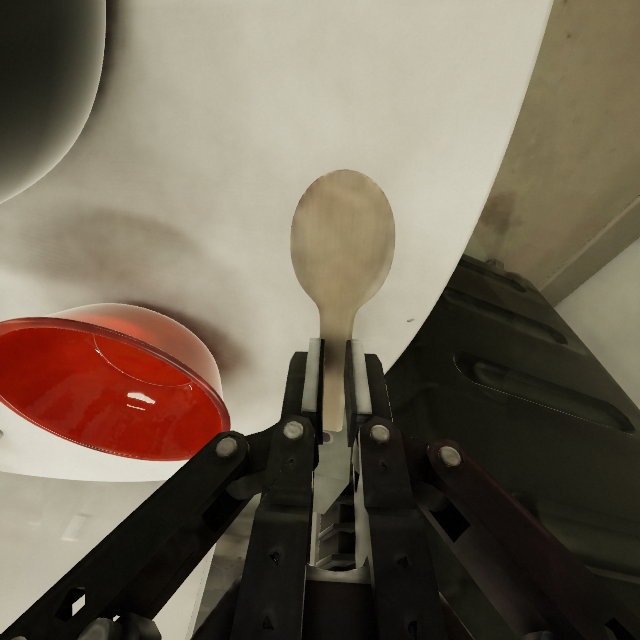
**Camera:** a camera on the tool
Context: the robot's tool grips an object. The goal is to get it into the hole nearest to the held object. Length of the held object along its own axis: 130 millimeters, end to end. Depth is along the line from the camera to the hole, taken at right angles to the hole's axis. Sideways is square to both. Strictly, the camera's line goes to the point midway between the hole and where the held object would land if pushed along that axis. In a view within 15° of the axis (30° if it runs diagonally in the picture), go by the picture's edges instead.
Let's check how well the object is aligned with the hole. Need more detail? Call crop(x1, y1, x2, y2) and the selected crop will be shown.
crop(280, 380, 390, 490)
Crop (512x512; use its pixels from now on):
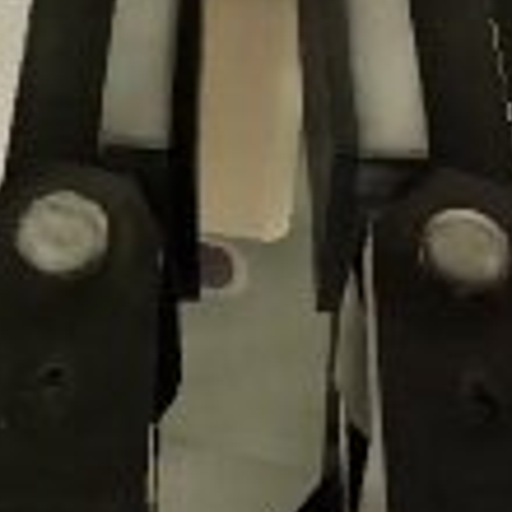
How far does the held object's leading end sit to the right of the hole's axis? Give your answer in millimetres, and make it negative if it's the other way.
+3.4
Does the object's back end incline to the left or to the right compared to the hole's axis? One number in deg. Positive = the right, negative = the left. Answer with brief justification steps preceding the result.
Leading end at (230, 222)
30 mm back along its center line: (239, 68)
If it were straight, that would be at (305, 79)
The difference has a component of 63.7 px to the left
At about 9.69 px/mm, that's 63.7 / 9.69 = 6.6 mm
Its back end leans asin(6.6 / 30) = 13° that way, so its leading end points to the right
Final answer: -13
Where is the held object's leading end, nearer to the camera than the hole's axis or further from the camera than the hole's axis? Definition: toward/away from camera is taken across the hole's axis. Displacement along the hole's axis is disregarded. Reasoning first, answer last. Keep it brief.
Leading end at (230, 222), hole at (180, 258)
Gap along the axis ≈ 18.5 mm
Pushed straight in, it lands at (191, 295)
Its miss has a component of 25.8 px nearer to the camera
Scale that way ≈ 7.13 px/mm
Offset = 25.8 / 7.13 = 3.6 mm
Final answer: Nearer
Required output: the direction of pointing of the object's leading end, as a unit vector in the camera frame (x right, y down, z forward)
[-0.01, 0.77, 0.63]
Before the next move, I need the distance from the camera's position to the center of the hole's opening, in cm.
18.9 cm
